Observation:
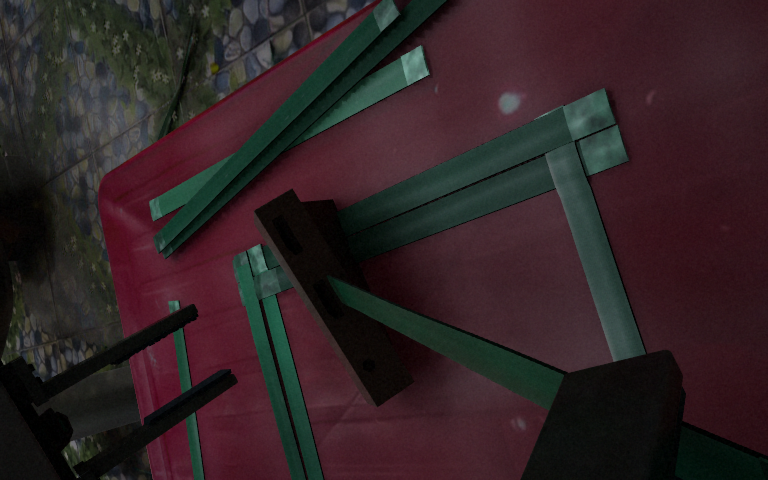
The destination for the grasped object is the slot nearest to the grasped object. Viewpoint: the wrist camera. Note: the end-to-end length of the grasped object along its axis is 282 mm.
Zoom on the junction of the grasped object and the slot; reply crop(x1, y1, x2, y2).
crop(290, 240, 390, 340)
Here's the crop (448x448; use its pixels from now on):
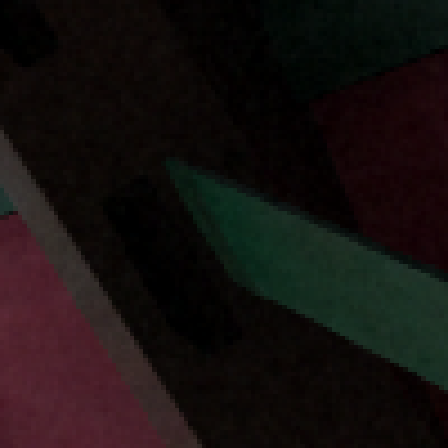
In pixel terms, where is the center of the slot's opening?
(170, 269)
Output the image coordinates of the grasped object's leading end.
(201, 221)
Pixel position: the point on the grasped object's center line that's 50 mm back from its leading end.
(324, 279)
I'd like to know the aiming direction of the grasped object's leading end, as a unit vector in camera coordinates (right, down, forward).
[-0.29, -0.05, 0.96]
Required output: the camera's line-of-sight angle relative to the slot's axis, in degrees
7 degrees
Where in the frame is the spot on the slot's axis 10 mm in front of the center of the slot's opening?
(178, 262)
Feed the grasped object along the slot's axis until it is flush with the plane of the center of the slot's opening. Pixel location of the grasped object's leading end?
(199, 223)
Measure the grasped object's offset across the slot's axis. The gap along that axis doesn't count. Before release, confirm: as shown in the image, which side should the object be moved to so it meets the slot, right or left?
Left
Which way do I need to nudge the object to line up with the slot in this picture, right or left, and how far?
Left, 3.1 mm
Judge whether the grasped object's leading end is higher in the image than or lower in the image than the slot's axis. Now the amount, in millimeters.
Higher, 5.1 mm
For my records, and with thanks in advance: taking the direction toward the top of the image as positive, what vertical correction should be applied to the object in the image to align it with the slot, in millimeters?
-5.1 mm
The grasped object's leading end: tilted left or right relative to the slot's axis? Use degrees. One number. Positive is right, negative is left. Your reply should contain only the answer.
-8
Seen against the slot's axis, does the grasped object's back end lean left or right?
Right
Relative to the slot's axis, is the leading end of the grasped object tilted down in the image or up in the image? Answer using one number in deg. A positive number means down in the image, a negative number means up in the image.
-11
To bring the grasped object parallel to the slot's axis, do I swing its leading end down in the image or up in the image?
Down
